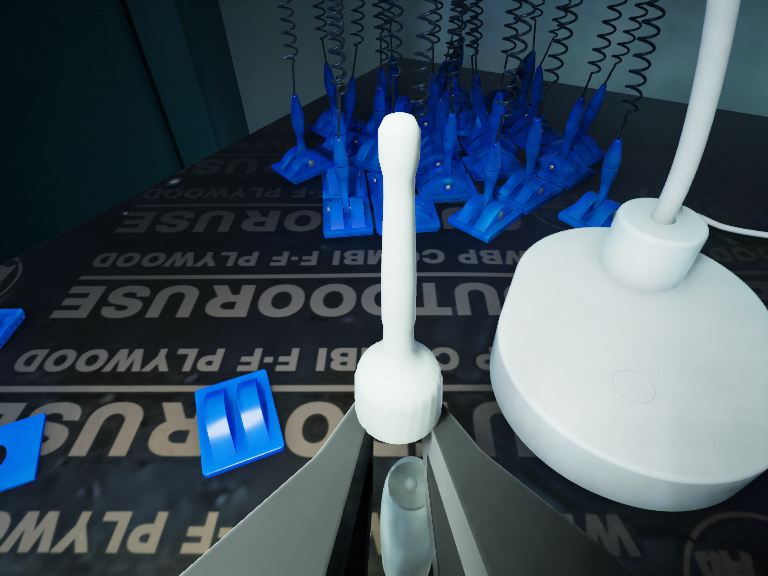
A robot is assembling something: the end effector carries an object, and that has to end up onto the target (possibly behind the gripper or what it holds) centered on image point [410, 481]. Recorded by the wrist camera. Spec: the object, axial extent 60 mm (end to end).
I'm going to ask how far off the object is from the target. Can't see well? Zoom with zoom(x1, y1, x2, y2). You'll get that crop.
zoom(240, 286, 530, 576)
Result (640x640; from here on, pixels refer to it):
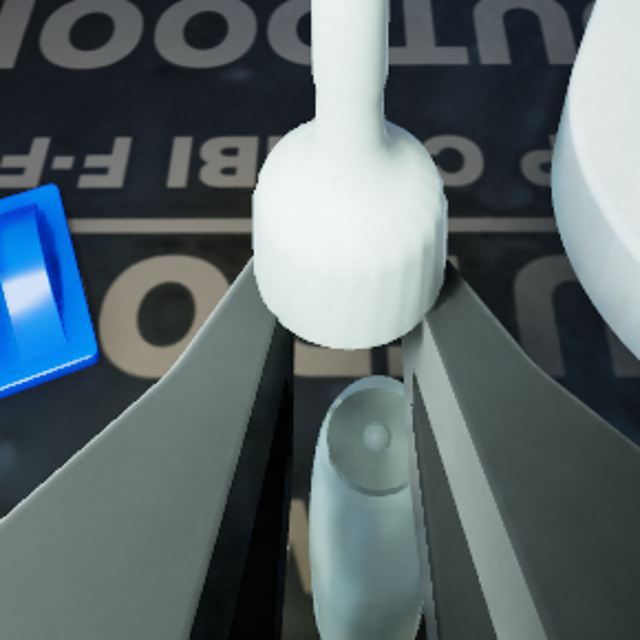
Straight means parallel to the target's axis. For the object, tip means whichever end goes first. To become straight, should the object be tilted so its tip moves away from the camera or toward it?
It should be tilted so its tip moves away from the camera.
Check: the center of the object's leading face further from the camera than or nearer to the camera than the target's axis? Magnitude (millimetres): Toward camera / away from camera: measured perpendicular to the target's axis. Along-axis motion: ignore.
4.6 mm nearer
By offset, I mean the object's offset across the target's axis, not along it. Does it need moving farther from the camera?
Yes.
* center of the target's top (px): (377, 431)
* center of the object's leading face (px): (349, 262)
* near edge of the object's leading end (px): (344, 351)
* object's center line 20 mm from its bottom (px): (349, 122)
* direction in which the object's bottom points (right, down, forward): [0.02, 0.75, 0.66]
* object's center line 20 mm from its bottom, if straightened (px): (350, 128)
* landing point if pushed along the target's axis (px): (347, 465)
